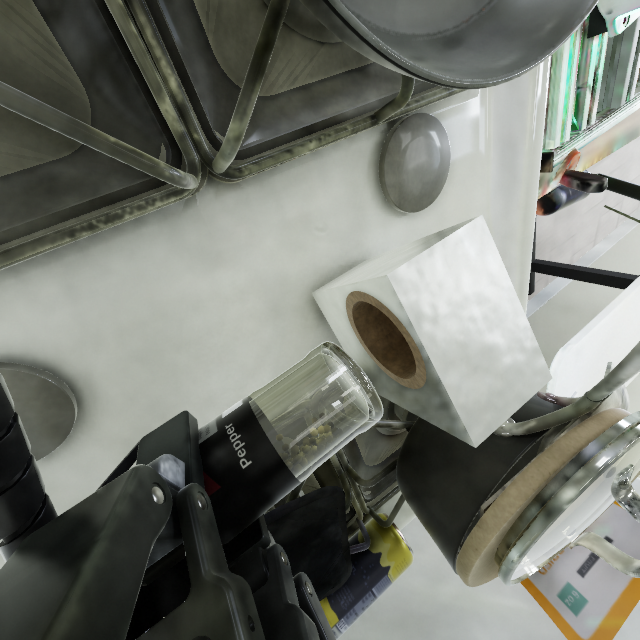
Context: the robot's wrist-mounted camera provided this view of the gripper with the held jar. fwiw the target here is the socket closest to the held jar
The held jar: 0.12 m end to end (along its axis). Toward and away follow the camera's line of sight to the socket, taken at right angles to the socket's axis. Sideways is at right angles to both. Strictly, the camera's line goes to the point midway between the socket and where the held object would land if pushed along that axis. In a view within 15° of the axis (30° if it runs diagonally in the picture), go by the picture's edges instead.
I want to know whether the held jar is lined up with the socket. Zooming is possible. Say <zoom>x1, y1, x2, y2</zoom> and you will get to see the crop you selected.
<zoom>120, 180, 490, 550</zoom>
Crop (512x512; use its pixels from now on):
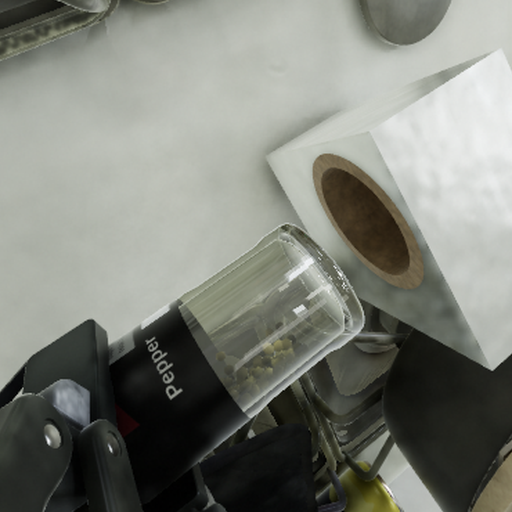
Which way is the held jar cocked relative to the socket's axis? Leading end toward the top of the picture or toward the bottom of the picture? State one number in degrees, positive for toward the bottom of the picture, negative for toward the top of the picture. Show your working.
Leading end at (324,271)
50 mm back along its center line: (198,365)
If it were straight, that would be at (197,363)
The difference has a component of 3.2 px toward the bottom of the picture
At about 3.32 px/mm, that's 3.2 / 3.32 = 1.0 mm
Its tail end leans asin(1.0 / 50) = 1° that way, so its leading end points toward the top of the picture
Final answer: -1
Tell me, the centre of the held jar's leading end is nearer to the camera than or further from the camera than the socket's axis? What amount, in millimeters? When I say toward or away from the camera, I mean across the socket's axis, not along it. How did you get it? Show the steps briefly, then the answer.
Leading end at (324,271), socket at (361,222)
Gap along the axis ≈ 23.3 mm
Pushed straight in, it lands at (376,234)
Its miss has a component of 5.3 px nearer to the camera
Scale that way ≈ 1.04 px/mm
Offset = 5.3 / 1.04 = 5.1 mm
Final answer: nearer, 5.1 mm
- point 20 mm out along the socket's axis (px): (318,252)
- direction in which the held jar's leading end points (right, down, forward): [0.81, -0.54, 0.24]
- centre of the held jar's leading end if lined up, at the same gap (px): (310,257)
